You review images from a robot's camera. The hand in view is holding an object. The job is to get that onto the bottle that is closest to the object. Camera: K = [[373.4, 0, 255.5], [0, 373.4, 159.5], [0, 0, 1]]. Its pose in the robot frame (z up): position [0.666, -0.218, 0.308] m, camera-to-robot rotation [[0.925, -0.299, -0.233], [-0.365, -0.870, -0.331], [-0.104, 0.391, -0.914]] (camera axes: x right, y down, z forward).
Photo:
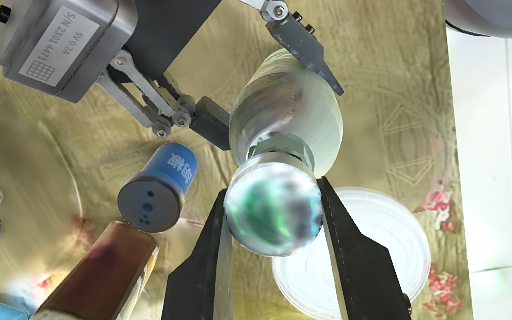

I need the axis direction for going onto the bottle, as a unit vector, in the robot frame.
[0.00, 0.00, -1.00]
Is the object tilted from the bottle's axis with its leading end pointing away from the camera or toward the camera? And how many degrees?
Away, 8°
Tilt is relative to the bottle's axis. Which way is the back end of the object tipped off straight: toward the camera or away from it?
The back end is tipped toward the camera.
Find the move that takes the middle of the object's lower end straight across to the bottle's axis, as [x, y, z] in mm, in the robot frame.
[0.3, -0.6, 0.0]
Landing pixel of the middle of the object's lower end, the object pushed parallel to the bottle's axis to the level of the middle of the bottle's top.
(276, 175)
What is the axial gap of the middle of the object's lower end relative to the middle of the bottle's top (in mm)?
16 mm
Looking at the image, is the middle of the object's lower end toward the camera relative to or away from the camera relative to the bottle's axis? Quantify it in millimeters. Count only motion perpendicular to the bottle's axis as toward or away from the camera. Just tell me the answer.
0 mm
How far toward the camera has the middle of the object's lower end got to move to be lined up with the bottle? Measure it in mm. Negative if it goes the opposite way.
0
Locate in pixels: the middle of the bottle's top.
(278, 176)
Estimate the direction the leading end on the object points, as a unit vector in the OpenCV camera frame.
[0.05, -0.26, 0.96]
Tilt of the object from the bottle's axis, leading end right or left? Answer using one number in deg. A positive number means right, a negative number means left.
-2
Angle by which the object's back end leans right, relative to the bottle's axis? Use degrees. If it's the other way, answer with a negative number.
2
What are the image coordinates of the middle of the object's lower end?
(274, 195)
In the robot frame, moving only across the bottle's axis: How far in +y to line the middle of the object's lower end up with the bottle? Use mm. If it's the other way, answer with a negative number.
-1
